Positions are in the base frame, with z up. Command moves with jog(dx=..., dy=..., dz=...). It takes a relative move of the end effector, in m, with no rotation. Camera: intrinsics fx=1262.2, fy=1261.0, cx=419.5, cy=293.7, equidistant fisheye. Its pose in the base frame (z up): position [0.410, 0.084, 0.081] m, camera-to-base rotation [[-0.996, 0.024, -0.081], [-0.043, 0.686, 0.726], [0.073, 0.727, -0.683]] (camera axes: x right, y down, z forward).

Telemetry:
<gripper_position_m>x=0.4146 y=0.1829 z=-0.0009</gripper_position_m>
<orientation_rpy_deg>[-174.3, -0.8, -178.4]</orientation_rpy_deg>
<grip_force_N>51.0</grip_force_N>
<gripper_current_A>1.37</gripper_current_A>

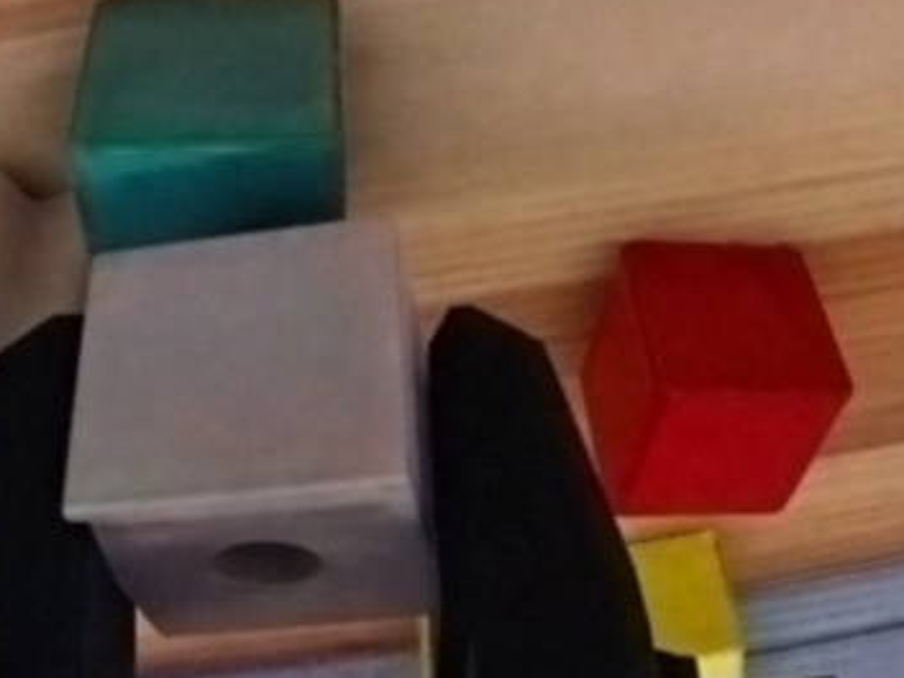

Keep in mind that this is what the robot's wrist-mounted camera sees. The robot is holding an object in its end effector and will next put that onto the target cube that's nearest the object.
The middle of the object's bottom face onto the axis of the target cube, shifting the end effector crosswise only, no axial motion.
jog(dx=0.0066, dy=-0.0011, dz=0.0000)
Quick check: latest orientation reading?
[-174.3, -0.8, -178.4]
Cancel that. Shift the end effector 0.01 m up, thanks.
jog(dx=0.0000, dy=0.0000, dz=0.0100)
